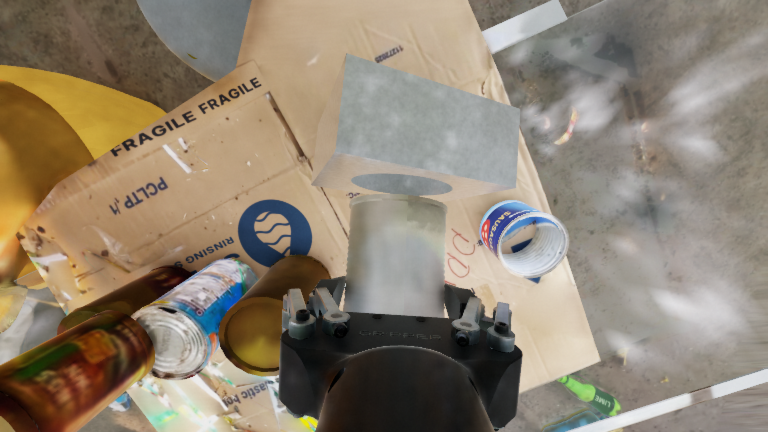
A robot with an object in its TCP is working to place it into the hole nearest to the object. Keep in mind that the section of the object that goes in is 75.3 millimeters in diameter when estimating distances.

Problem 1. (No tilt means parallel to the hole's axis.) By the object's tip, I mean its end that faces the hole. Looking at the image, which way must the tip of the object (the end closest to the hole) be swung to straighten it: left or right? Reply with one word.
right
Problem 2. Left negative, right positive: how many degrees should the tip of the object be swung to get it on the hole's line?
2°
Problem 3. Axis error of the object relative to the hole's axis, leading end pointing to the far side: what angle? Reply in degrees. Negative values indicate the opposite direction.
+6
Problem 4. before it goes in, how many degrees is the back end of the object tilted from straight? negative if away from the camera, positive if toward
+6°
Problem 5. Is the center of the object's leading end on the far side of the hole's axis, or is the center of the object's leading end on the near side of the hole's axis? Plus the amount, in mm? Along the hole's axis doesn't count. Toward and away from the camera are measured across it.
Can't tell exactly from this view: somewhere between 9 mm to the near side and 8 mm to the far side. I'd look again from closer, or from another side.
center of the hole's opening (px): (401, 186)
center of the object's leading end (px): (398, 207)
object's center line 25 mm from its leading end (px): (396, 238)
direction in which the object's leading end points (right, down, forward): [0.07, -0.98, 0.20]
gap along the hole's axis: 16 mm
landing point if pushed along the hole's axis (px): (399, 186)
